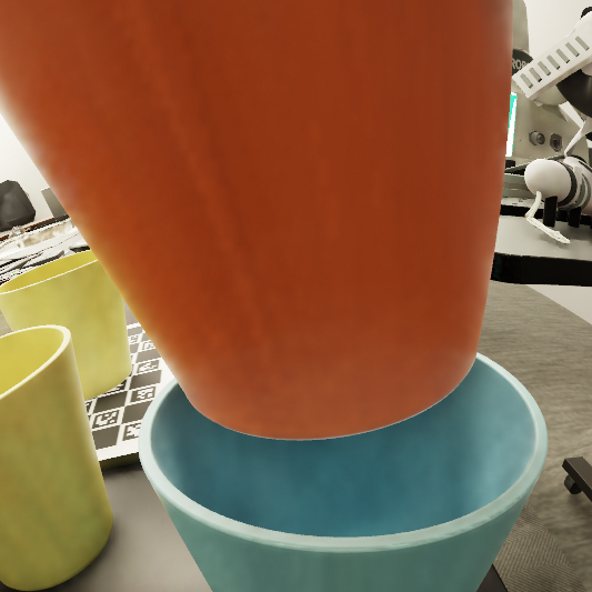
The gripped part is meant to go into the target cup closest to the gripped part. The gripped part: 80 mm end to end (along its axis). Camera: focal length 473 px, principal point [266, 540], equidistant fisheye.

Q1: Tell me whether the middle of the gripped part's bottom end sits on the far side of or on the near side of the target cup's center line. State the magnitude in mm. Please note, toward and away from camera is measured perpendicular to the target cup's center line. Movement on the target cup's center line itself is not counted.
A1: 8.4 mm to the far side
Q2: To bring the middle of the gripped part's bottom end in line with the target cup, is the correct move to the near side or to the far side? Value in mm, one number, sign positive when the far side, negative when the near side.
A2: -8.4
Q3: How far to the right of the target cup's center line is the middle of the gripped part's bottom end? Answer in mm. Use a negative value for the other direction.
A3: -2.6
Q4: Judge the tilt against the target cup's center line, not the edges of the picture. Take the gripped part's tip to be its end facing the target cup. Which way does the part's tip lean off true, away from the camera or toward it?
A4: Away
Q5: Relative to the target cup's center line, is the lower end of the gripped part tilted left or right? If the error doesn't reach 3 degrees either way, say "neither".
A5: Right
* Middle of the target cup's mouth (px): [342, 395]
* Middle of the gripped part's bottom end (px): [327, 346]
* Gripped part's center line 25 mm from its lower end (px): [301, 227]
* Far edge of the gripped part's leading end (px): [323, 287]
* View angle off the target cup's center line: 60.6 degrees
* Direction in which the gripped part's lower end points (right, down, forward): [0.24, 0.57, 0.79]
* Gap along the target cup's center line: 6.8 mm
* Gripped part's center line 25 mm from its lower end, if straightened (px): [317, 221]
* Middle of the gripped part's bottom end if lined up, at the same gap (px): [341, 363]
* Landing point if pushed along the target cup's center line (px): [328, 376]
